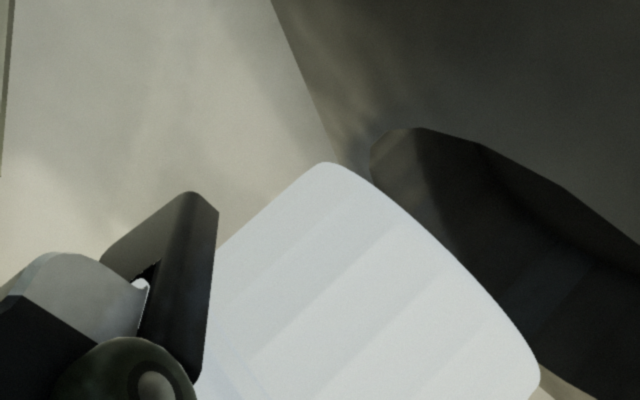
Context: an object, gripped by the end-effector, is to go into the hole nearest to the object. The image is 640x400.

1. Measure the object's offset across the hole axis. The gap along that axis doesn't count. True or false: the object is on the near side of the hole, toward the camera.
False
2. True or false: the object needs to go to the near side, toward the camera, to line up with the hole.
True
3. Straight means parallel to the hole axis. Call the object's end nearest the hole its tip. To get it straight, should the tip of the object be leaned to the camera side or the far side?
Lean it 5.0° to the far side.
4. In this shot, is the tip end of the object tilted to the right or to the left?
It's tilted to the right.
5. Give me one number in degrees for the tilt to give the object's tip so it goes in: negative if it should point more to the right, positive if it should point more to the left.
+1.8°
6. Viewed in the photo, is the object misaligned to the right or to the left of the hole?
Left
